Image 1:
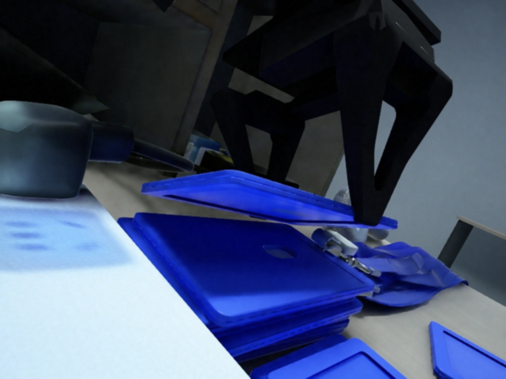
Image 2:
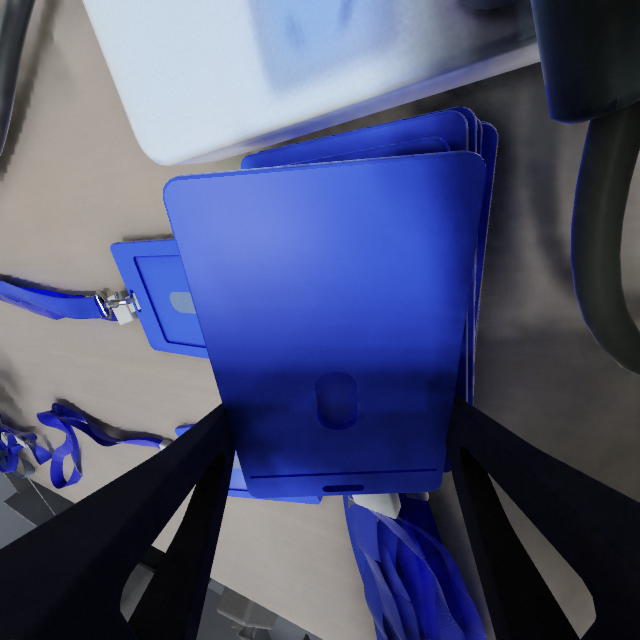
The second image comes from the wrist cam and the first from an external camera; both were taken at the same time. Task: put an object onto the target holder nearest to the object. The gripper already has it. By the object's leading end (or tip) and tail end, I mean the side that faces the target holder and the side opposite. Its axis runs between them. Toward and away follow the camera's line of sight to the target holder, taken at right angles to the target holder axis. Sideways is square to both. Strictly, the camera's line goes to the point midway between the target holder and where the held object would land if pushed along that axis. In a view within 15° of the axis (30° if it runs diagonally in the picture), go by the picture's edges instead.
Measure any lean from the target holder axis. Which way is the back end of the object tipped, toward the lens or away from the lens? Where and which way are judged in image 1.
Away from the lens

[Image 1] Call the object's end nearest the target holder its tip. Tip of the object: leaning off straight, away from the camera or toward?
Toward

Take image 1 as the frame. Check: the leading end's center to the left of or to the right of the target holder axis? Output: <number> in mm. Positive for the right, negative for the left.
-4

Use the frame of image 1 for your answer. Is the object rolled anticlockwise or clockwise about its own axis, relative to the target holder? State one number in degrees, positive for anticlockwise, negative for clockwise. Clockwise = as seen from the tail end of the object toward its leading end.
-7

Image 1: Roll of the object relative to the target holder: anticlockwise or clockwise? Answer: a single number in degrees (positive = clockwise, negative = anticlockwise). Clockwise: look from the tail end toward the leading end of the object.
7

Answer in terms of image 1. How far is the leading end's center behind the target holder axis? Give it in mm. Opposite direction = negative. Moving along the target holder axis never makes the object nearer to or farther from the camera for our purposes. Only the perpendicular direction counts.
3

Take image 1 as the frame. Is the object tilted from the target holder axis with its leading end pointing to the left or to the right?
right

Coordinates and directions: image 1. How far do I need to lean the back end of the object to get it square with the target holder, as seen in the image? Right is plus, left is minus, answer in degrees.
17°
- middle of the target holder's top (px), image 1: [268, 251]
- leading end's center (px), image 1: [276, 212]
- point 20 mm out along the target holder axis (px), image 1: [284, 214]
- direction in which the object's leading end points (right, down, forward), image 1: [-0.12, 0.98, -0.17]
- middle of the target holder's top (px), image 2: [344, 334]
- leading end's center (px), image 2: [334, 366]
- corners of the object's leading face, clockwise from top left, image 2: [163, 175], [482, 148], [437, 481], [251, 488]
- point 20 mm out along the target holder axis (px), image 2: [317, 365]
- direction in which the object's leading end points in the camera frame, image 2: [0.01, -0.50, 0.87]
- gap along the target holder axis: 19 mm
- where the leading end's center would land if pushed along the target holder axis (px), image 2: [357, 336]
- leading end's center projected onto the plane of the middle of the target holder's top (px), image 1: [262, 246]

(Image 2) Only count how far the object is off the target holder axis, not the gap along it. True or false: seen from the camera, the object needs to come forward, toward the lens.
False
